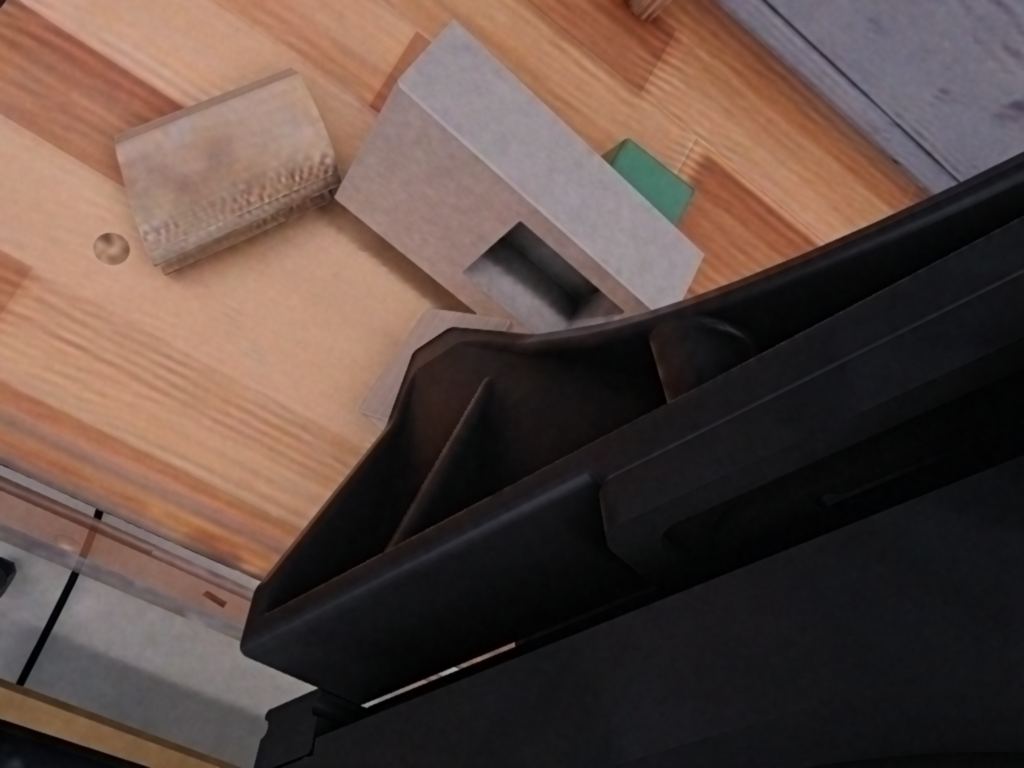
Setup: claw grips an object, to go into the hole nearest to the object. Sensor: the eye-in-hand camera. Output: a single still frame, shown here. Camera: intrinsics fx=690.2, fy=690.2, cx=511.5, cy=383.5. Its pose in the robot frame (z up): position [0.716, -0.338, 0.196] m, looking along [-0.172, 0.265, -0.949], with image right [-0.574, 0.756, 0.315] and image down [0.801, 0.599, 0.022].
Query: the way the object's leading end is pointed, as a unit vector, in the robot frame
[-0.99, -0.03, -0.14]
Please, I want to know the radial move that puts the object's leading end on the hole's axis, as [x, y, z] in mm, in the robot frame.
[0.6, 0.1, -1.9]
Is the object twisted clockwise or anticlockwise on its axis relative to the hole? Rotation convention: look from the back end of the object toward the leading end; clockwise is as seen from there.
Clockwise
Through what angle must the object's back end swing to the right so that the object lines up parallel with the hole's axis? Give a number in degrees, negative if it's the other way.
0
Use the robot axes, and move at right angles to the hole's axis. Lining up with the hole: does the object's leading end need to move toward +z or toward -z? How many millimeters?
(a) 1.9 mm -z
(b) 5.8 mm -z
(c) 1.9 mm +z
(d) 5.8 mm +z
a
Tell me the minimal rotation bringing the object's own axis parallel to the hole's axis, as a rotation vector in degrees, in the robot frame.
[1, -9, -2]
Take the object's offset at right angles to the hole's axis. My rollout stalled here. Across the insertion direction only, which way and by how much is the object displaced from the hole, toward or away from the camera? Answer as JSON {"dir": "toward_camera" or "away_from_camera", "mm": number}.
{"dir": "toward_camera", "mm": 2.0}
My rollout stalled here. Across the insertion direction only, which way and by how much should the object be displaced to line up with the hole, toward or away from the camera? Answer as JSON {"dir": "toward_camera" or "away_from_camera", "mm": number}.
{"dir": "away_from_camera", "mm": 2.0}
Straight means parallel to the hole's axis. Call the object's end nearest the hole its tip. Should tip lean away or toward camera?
away
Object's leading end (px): (503, 351)
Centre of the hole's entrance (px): (538, 291)
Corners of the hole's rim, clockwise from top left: (461, 272), (520, 220), (625, 312), (553, 348)
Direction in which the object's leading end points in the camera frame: [0.50, -0.82, 0.29]
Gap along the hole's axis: 20.8 mm
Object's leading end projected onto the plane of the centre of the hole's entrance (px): (542, 288)
